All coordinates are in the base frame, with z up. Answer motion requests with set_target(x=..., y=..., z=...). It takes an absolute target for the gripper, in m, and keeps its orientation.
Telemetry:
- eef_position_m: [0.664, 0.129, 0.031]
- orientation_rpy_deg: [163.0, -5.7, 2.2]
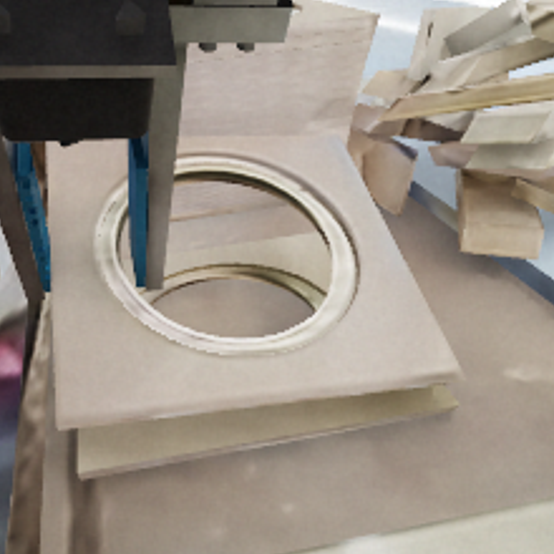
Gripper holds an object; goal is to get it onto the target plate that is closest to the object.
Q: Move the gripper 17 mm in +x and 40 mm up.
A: set_target(x=0.681, y=0.129, z=0.071)
